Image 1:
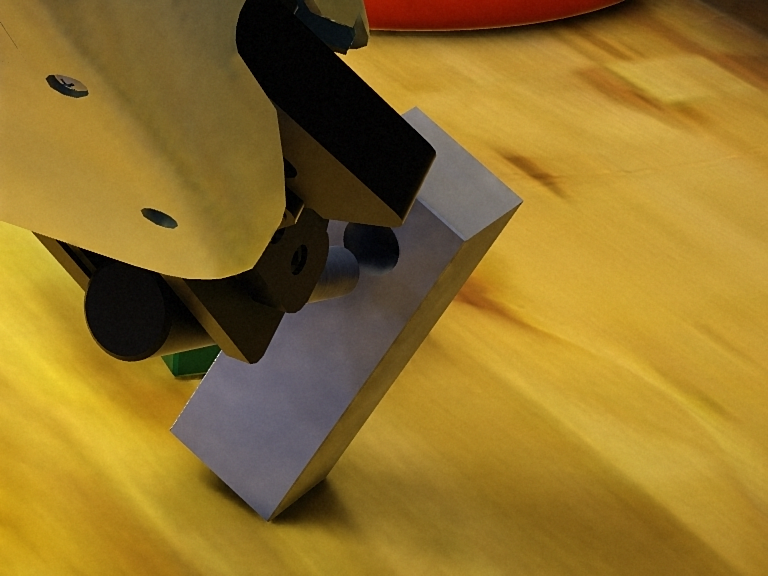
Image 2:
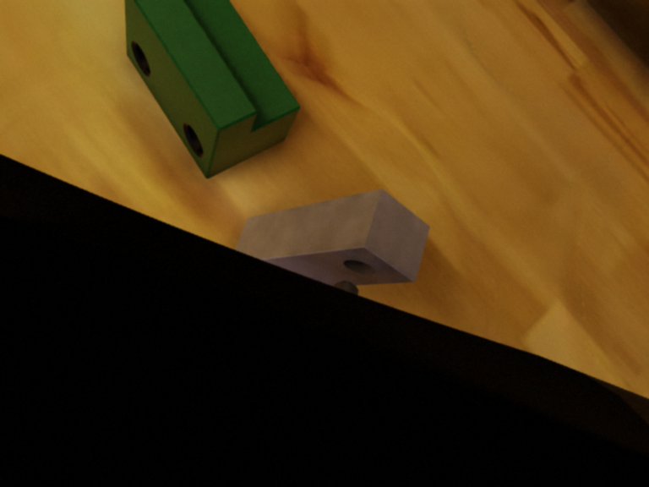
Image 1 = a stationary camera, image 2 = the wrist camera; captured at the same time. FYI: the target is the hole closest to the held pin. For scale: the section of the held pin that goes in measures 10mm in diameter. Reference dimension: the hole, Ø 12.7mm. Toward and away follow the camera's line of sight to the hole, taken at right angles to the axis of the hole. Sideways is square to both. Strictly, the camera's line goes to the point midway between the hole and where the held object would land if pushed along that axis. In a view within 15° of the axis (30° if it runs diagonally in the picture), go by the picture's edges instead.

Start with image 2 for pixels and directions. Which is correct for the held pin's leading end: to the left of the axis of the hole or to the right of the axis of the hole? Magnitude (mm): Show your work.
Leading end at [346, 286], hole at [359, 267]
Gap along the axis ≈ 8.0 mm
Pushed straight in, it lands at [352, 267]
Its miss has a component of 6.8 px to the left
Scale that way ≈ 2.59 px/mm
Offset = 6.8 / 2.59 = 2.6 mm
So: left, 2.6 mm
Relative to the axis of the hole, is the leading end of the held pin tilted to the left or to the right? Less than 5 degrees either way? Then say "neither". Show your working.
Leading end at [346, 286]
10 mm back along its center line: [341, 308]
If it were straight, that would be at [339, 310]
The difference has a component of 1.5 px to the right
At about 2.66 px/mm, that's 1.5 / 2.66 = 0.6 mm
Its back end leans asin(0.6 / 10) = 3° that way, so its leading end points to the left
So: neither
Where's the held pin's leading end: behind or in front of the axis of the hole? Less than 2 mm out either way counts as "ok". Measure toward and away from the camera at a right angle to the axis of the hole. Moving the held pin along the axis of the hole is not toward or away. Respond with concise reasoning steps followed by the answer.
Image 2: leading end at [346, 286], hole at [359, 267]
Image 1: leading end at [340, 270], hole at [371, 245]
Let g be the gap along the axis, d the offset away from image 2's camera, and s the offset to the right in image 2
s ≈ -2.6 mm
In image 2 it looks 8.4 mm out along the axis: 0.94 g + 0.35 d = 8.4
In image 1 it looks 0.8 mm across the axis (down is positive): 0.85 d + 0.52 s = 0.8
Solving: g = 8.0 mm, d = 2.5 mm
So: behind
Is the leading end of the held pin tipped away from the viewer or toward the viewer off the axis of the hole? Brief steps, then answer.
If it were straight, the held pin would be seen about 72° from end-on
It's seen about 57° from end-on
Its back end leans 72 - 57 = 15° toward the viewer, so its leading end points away from the viewer
So: away
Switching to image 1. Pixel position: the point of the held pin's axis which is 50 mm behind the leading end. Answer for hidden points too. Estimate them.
[205, 294]
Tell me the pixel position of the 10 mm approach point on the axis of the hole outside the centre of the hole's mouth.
[345, 262]
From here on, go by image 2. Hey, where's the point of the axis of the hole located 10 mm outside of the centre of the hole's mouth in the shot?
[352, 291]
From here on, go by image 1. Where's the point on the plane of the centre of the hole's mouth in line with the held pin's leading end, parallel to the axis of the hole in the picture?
[361, 256]
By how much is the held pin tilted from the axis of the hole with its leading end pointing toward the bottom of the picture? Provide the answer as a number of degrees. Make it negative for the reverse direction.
11
